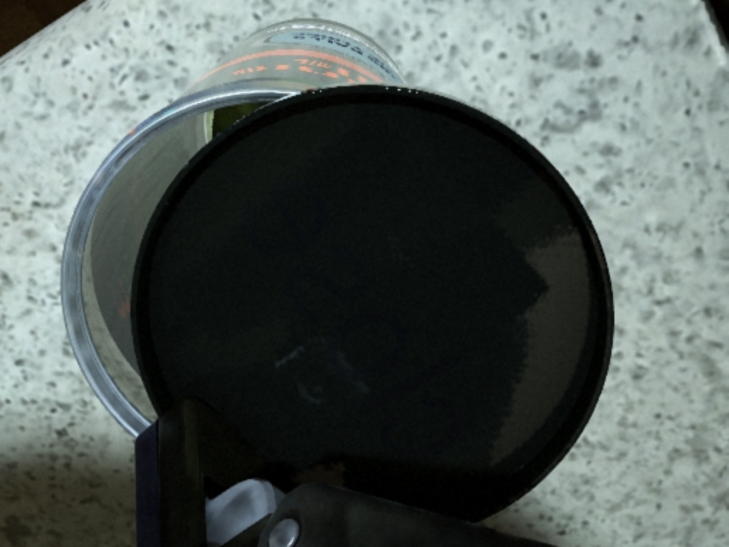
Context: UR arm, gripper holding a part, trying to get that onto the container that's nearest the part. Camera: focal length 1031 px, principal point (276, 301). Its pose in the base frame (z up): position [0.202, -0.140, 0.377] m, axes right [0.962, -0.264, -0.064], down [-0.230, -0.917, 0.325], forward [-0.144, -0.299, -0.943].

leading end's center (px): (367, 314)
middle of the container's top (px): (270, 304)
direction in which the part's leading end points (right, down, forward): [0.14, -0.29, 0.95]
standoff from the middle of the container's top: 9 mm
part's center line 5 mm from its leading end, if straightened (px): (367, 325)
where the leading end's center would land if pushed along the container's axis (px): (366, 297)
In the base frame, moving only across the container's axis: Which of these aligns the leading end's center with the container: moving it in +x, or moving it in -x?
-x
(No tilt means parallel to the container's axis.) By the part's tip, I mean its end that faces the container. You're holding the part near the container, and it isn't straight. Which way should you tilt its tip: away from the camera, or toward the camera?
toward
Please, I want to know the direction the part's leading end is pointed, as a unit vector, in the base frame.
[0.07, -0.05, -1.00]
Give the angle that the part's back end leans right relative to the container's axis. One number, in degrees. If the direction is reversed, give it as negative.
-5
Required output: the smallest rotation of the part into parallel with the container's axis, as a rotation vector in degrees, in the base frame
[3, 4, 0]
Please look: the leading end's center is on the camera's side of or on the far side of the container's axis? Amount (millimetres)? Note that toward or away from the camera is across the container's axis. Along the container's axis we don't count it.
camera's side, 3 mm
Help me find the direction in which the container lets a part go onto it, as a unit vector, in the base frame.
[0.00, 0.00, -1.00]
